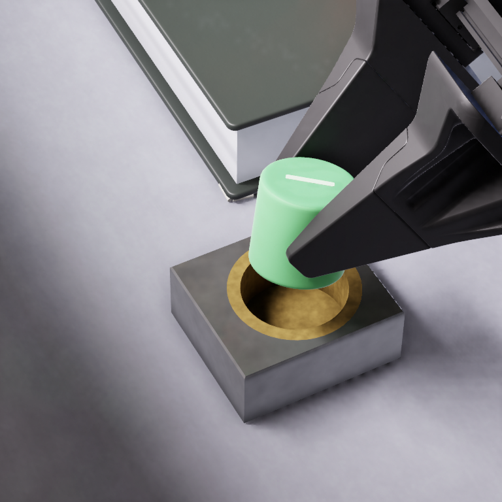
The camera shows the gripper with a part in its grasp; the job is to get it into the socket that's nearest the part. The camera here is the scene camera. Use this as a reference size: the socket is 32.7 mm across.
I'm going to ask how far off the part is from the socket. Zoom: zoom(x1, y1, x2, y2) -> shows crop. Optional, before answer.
zoom(110, 130, 400, 420)
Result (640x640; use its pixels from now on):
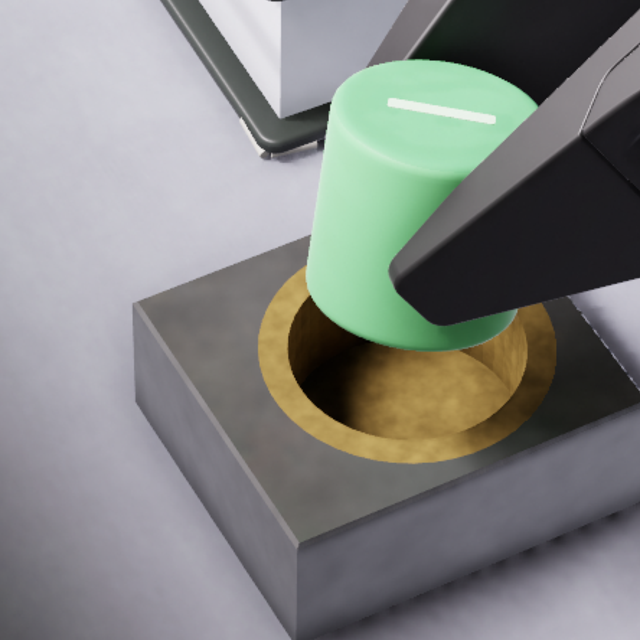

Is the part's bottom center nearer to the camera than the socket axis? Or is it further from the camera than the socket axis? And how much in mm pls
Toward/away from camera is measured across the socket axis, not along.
Nearer, 7.2 mm

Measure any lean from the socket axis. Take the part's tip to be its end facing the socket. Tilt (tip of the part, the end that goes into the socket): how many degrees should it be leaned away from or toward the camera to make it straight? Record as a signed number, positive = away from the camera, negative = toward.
15°

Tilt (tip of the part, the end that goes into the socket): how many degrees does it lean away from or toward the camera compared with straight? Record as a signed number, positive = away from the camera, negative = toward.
-15°

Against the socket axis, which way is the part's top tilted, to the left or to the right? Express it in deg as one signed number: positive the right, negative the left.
+6

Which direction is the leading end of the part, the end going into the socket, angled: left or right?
left

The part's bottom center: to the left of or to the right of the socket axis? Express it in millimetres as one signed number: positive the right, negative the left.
+0.2

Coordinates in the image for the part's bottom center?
x=411, y=295

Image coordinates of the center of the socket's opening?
x=407, y=347

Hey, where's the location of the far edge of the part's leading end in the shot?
x=410, y=237

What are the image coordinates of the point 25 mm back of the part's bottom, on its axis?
x=437, y=134

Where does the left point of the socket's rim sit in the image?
x=287, y=342

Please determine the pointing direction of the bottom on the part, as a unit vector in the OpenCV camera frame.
[-0.12, 0.83, 0.54]

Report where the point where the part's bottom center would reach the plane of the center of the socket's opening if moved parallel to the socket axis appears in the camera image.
x=407, y=387
